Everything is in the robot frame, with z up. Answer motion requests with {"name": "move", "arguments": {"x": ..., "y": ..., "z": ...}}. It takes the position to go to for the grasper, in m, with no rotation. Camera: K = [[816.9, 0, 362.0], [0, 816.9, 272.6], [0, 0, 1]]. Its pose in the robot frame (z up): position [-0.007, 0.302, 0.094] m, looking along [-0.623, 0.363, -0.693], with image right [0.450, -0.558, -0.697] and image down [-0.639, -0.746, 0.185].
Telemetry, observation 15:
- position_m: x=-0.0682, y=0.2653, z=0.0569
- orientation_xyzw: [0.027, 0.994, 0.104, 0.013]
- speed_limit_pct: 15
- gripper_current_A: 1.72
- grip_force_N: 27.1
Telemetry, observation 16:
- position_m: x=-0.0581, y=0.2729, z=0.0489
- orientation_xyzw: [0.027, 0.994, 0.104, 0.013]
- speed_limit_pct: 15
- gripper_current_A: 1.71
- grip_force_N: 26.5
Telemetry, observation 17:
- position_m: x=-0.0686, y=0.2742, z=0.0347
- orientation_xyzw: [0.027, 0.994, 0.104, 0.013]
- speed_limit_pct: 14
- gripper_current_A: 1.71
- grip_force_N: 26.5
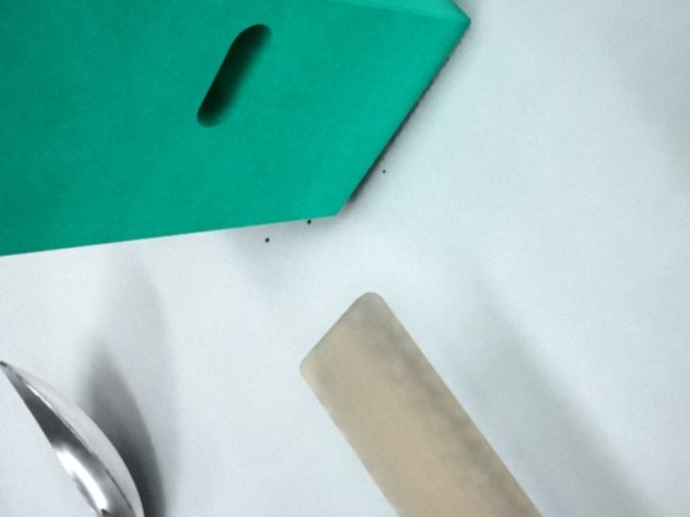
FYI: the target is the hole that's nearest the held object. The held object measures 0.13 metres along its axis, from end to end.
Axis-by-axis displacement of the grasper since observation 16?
x=-0.0105, y=0.0013, z=-0.0142
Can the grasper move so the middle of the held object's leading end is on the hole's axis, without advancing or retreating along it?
{"name": "move", "arguments": {"x": -0.0602, "y": 0.2742, "z": 0.0330}}
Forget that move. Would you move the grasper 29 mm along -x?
{"name": "move", "arguments": {"x": -0.0976, "y": 0.2742, "z": 0.0347}}
